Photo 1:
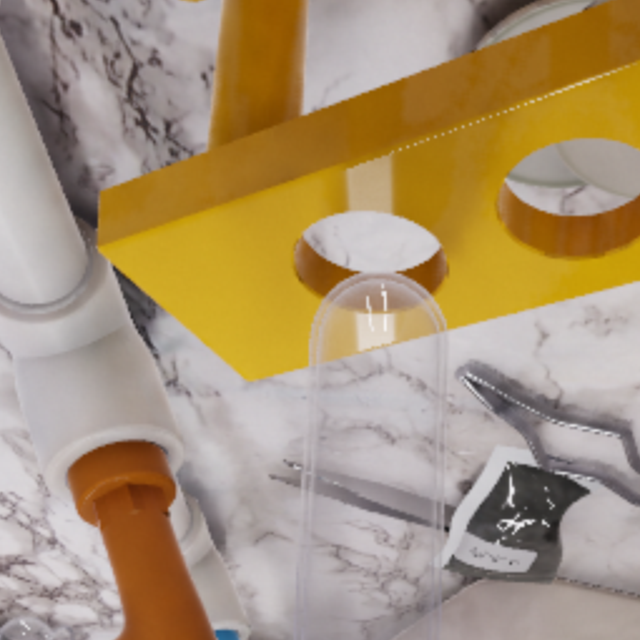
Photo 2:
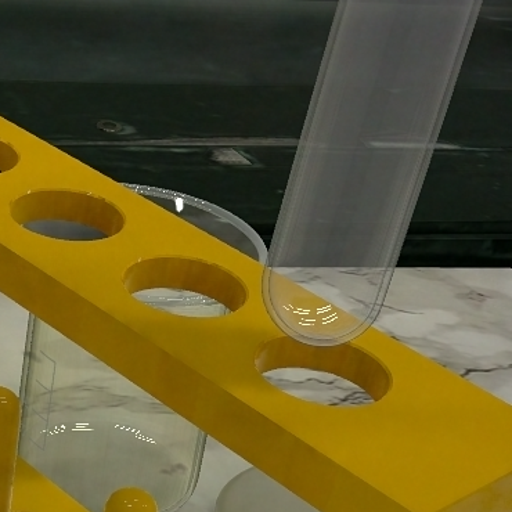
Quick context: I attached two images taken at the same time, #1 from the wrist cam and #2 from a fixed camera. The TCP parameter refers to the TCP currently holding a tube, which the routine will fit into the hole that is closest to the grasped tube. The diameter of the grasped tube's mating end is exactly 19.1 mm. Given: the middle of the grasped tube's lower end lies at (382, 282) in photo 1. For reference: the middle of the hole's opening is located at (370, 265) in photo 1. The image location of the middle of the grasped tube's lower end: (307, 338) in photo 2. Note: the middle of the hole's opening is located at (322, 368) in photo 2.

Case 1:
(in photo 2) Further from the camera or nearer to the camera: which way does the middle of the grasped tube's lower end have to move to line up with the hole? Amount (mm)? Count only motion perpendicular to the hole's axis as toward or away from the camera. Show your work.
Photo 2: leading end at (307, 338), hole at (322, 368)
Photo 1: leading end at (382, 282), hole at (370, 265)
Let g be the gap along the axis, d the offset away from photo 2's camera, and s the offset to the right in photo 2
s ≈ -3.4 mm
In photo 2 it looks 4.2 mm out along the axis: 0.87 g + 0.49 d = 4.2
In photo 1 it looks 1.8 mm across the axis (right is positive): 0.91 d - 0.42 s = 1.8
Solving: g = 4.6 mm, d = 0.4 mm
Final answer: nearer, 0.4 mm

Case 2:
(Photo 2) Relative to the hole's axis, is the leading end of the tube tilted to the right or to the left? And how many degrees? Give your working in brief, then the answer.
Leading end at (307, 338)
50 mm back along its center line: (395, 48)
If it were straight, that would be at (373, 47)
The difference has a component of 21.1 px to the right
At about 6.96 px/mm, that's 21.1 / 6.96 = 3.0 mm
Its tail end leans asin(3.0 / 50) = 3° that way, so its leading end points to the left
Final answer: left, 3°

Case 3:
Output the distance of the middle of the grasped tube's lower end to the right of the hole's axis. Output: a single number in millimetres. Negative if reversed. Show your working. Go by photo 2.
Leading end at (307, 338), hole at (322, 368)
Gap along the axis ≈ 4.7 mm
Pushed straight in, it lands at (301, 362)
Its miss has a component of 21.4 px to the left
Scale that way ≈ 6.23 px/mm
Offset = 21.4 / 6.23 = 3.4 mm
Final answer: -3.4
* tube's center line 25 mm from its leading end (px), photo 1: (375, 449)
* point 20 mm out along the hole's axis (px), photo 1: (364, 390)
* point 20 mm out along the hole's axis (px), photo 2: (347, 260)
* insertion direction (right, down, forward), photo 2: [-0.09, 0.87, 0.49]
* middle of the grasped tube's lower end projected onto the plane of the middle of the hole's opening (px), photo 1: (383, 253)

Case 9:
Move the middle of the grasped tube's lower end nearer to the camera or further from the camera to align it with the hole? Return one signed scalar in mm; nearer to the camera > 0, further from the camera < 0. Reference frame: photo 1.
-2.9

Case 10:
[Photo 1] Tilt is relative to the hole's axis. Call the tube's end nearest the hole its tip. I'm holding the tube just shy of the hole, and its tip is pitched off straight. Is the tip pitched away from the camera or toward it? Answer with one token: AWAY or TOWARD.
TOWARD

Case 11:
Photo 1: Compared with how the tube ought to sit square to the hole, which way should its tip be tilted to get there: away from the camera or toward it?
Away from the camera
